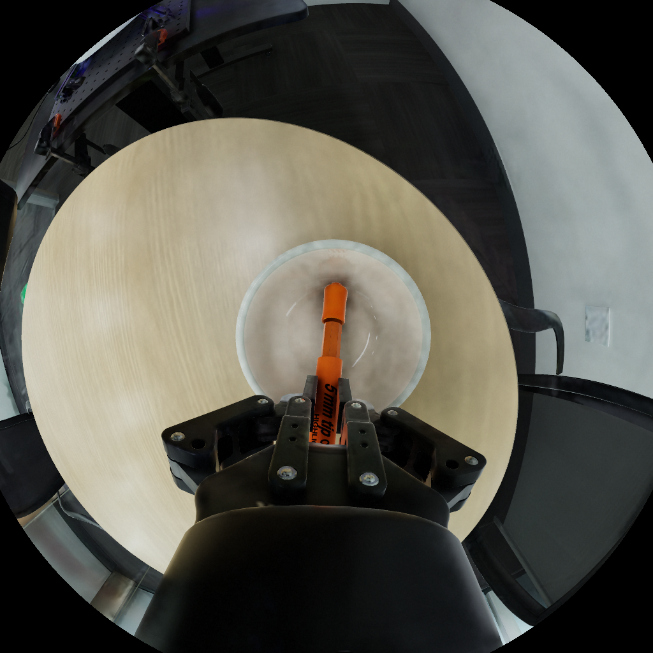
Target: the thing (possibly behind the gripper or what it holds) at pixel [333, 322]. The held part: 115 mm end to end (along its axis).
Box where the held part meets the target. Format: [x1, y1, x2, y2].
[280, 290, 380, 390]
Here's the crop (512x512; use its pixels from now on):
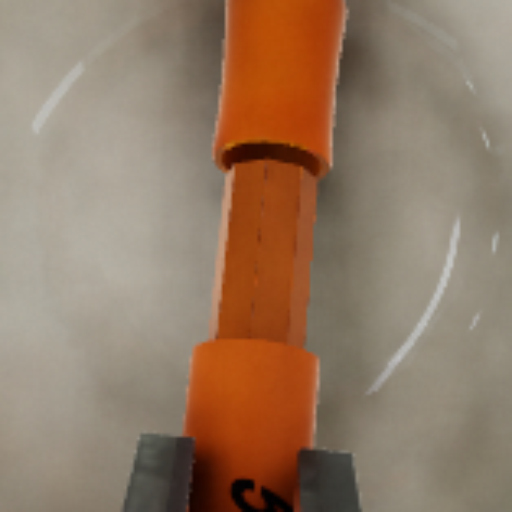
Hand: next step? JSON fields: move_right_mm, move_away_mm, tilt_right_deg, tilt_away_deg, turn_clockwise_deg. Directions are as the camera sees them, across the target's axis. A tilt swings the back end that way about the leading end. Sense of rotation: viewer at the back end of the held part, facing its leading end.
{"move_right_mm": -0.3, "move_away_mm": 0.2, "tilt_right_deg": 0, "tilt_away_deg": 0, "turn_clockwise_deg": 0}
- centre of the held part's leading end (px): (271, 178)
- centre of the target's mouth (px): (271, 163)
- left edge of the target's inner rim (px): (220, 158)
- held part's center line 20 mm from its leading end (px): (259, 309)
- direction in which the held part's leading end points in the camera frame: [0.09, -0.92, 0.39]
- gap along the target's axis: 2.5 mm
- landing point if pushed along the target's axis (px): (273, 163)
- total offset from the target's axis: 0.3 mm
